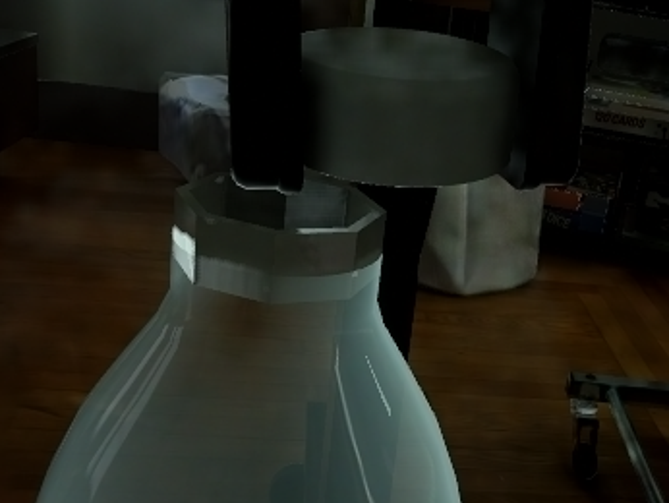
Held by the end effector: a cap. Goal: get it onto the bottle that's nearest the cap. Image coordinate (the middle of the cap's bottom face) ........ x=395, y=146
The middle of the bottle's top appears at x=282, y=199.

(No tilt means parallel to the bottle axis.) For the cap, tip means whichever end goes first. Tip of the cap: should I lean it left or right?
Left.
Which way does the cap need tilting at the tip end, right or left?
Left
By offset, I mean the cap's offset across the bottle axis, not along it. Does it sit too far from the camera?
Yes.
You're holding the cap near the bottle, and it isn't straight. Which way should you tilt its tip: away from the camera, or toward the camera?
toward
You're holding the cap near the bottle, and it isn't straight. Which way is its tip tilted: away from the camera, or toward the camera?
away
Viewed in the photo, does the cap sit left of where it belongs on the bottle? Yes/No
No
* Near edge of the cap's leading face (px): x=398, y=188
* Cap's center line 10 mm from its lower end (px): x=400, y=67
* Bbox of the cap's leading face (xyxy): [276, 111, 511, 188]
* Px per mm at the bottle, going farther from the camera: 2.5
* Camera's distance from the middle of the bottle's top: 11.7 cm
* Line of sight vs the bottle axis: 73 degrees
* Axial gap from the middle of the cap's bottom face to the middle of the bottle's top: 6.1 mm
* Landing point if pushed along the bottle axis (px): x=390, y=192
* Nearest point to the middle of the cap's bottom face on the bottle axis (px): x=286, y=149
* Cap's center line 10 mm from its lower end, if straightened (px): x=404, y=66
